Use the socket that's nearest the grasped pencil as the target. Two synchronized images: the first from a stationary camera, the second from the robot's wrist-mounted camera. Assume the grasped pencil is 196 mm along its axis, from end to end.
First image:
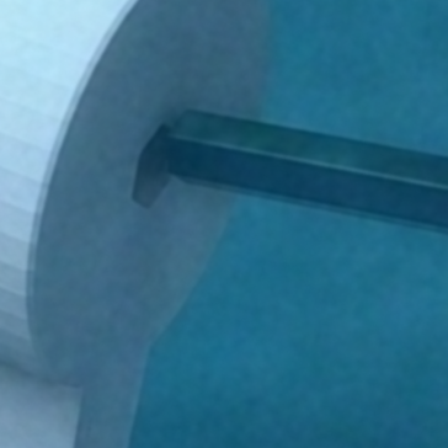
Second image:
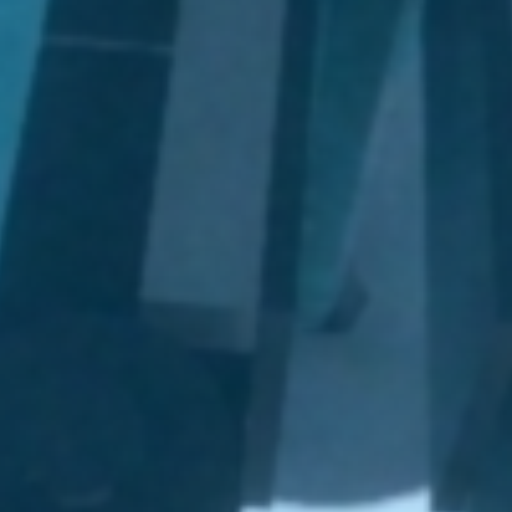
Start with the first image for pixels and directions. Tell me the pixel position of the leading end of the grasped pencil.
[184, 145]
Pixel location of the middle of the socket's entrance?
[156, 164]
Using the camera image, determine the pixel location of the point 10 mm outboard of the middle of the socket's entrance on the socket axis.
[236, 194]
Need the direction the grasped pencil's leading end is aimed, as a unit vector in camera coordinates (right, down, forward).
[-0.82, -0.14, 0.55]
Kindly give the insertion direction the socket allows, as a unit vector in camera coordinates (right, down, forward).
[-0.86, -0.31, 0.40]
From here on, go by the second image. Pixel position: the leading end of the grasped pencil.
[301, 297]
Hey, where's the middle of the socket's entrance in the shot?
[323, 295]
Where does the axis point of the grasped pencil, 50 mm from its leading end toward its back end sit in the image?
[331, 144]
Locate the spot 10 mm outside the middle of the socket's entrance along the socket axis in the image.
[330, 252]
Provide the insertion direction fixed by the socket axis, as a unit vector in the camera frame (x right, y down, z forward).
[-0.09, 0.57, 0.81]
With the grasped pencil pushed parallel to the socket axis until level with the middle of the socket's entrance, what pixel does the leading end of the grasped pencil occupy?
[300, 306]
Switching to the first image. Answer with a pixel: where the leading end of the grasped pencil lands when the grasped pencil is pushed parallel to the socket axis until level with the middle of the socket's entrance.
[167, 139]
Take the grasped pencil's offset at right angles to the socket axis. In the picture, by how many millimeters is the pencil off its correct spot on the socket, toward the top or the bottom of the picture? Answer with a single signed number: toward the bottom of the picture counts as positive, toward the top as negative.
-3.1 mm
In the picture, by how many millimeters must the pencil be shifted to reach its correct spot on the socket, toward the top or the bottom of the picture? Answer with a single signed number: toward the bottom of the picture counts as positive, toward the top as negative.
+3.1 mm
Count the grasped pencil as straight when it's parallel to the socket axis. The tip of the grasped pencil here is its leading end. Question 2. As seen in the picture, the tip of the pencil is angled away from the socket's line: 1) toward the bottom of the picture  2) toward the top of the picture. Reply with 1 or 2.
1
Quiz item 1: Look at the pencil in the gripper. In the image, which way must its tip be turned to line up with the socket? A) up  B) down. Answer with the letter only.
A
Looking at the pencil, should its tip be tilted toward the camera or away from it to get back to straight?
toward
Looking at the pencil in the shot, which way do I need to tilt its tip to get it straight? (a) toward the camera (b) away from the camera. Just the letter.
a
